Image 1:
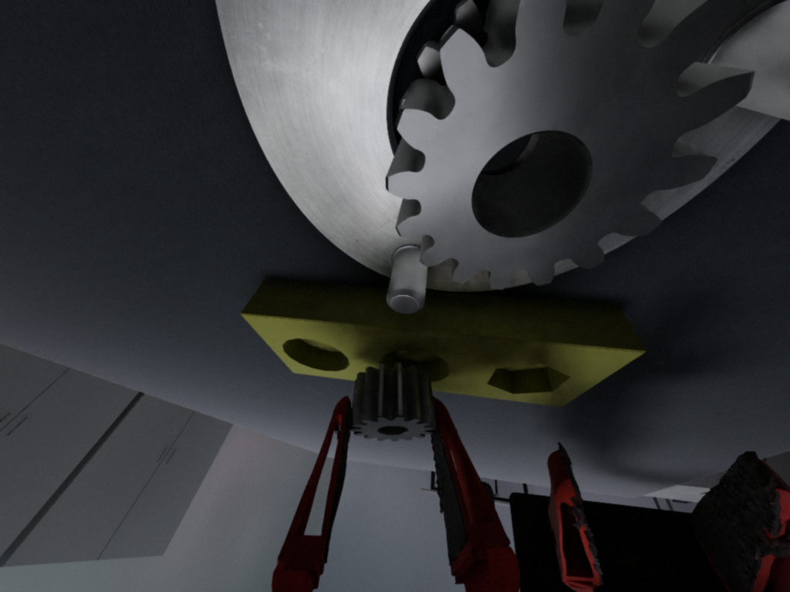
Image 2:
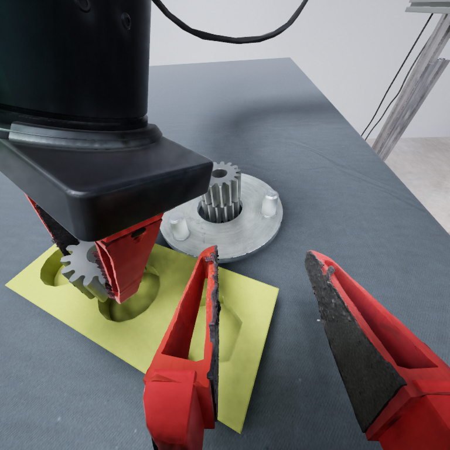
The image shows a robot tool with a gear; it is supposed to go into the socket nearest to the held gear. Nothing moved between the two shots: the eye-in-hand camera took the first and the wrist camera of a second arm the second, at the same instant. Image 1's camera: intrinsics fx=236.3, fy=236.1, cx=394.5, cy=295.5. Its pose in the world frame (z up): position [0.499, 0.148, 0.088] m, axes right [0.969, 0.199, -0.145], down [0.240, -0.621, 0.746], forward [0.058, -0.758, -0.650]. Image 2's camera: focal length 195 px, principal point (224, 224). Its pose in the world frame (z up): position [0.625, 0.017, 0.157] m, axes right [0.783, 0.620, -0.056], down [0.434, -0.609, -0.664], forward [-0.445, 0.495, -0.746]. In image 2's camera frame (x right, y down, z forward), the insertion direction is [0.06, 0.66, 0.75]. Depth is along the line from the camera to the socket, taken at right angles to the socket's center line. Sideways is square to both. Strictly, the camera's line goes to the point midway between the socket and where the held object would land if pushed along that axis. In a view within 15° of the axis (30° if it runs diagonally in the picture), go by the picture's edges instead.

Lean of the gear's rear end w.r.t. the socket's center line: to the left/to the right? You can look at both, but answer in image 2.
right

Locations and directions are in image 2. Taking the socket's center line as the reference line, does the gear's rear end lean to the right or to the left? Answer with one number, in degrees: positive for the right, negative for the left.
+5

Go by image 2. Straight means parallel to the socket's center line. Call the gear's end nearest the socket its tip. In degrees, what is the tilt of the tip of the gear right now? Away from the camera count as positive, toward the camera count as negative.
+8°

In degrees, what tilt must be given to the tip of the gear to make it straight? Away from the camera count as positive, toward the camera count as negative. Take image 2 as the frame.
-8°

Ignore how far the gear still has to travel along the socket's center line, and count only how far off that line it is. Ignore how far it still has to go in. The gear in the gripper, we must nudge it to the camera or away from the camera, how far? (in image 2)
To the camera, 12.1 mm.

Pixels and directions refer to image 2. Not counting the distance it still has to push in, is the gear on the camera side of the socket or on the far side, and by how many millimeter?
On the far side, 12.1 mm.

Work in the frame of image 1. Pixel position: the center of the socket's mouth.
(414, 367)

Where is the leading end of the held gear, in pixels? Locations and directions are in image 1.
(393, 380)

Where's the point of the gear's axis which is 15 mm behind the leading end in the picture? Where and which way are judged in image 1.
(393, 408)

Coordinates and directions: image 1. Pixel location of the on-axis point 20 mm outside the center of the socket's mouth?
(411, 402)

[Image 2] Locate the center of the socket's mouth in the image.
(129, 289)

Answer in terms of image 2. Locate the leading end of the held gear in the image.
(114, 271)

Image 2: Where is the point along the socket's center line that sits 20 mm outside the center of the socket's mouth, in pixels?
(116, 276)

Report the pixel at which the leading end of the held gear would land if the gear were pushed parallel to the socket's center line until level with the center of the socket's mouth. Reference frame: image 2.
(122, 278)

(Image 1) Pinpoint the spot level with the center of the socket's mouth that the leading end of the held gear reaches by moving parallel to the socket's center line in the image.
(395, 362)

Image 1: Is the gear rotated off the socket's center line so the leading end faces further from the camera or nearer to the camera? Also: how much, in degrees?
further, 3 degrees

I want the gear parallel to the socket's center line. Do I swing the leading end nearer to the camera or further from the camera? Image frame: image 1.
nearer
